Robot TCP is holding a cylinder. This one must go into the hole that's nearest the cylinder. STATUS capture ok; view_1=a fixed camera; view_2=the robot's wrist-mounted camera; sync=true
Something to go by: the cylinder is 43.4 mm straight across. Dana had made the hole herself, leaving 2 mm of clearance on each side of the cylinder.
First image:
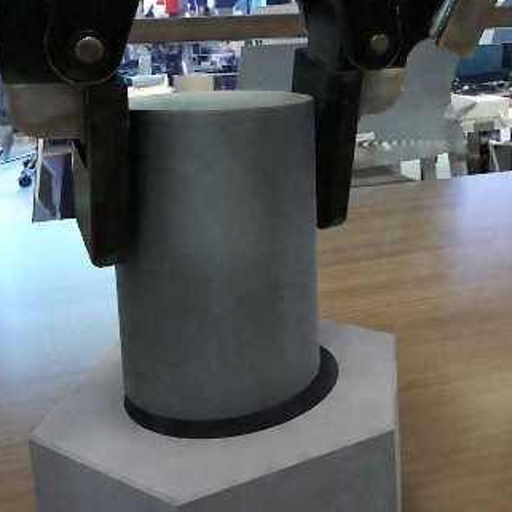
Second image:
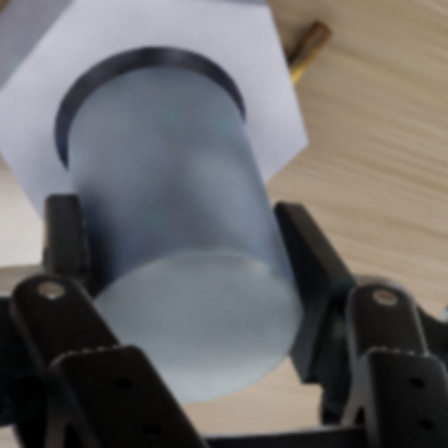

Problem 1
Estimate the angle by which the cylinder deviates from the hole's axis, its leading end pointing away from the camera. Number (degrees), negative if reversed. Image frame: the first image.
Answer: +0.5
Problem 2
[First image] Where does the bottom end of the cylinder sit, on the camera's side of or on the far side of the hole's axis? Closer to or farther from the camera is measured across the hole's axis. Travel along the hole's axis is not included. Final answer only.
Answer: far side
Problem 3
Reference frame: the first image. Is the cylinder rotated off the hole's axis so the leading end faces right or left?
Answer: left
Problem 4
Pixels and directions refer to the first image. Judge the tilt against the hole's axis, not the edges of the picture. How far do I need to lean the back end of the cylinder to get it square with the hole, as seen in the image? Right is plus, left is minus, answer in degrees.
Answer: -1.8°
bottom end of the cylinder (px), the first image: [224, 369]
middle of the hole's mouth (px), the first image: [234, 378]
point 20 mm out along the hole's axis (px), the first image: [227, 294]
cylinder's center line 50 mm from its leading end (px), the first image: [214, 154]
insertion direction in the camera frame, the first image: [0.04, 0.99, 0.16]
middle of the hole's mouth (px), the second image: [151, 130]
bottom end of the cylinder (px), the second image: [156, 142]
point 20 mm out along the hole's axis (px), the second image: [163, 182]
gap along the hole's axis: 2 mm
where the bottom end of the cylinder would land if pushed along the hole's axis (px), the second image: [155, 138]
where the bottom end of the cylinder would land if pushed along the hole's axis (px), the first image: [225, 376]
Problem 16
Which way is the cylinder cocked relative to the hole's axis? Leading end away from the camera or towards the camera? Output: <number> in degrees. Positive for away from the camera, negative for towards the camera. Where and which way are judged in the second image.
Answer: +1.5
